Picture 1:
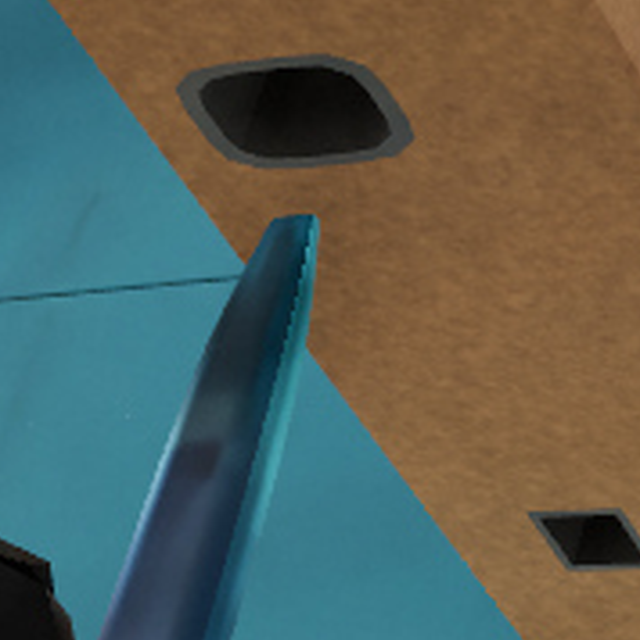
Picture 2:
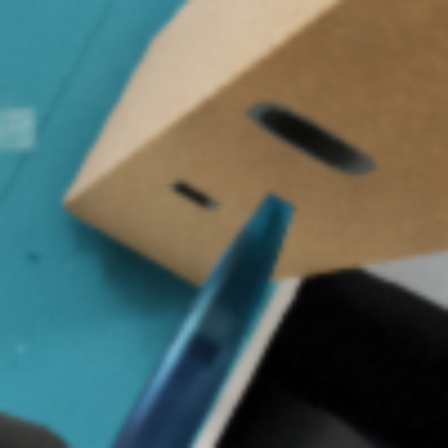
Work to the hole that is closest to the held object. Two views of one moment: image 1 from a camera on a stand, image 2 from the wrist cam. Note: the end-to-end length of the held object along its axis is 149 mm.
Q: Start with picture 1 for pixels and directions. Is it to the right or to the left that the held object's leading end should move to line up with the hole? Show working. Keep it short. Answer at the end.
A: Leading end at [295, 220], hole at [294, 113]
Gap along the axis ≈ 7.3 mm
Pushed straight in, it lands at [324, 136]
Its miss has a component of 36.4 px to the right
Scale that way ≈ 14.93 px/mm
Offset = 36.4 / 14.93 = 2.4 mm
=> Left

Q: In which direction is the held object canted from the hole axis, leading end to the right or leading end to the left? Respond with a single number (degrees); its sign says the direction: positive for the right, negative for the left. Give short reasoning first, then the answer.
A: Leading end at [295, 220]
30 mm back along its center line: [174, 608]
If it were straight, that would be at [165, 601]
The difference has a component of 10.1 px to the right
At about 16.34 px/mm, that's 10.1 / 16.34 = 0.6 mm
Its back end leans asin(0.6 / 30) = 1° that way, so its leading end points to the left
=> -1

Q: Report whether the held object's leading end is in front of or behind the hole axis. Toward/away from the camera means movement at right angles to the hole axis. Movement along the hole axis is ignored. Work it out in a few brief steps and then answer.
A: Picture 1: leading end at [295, 220], hole at [294, 113]
Picture 2: leading end at [281, 199], hole at [310, 139]
Let g be the gap along the axis, d the offset away from picture 1's camera, and s the offset to the right in picture 1
s ≈ 2.4 mm
In picture 1 it looks 6.7 mm out along the axis: 0.81 g + 0.59 d = 6.7
In picture 2 it looks 0.4 mm across the axis (right is positive): -0.79 d + 0.61 s = 0.4
Solving: g = 7.3 mm, d = 1.3 mm
=> Behind
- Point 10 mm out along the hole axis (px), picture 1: [253, 229]
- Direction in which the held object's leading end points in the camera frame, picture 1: [0.28, -0.76, 0.58]
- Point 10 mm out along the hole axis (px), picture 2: [271, 213]
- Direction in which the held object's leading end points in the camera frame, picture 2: [0.48, -0.87, 0.09]
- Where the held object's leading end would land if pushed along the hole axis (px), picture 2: [309, 147]
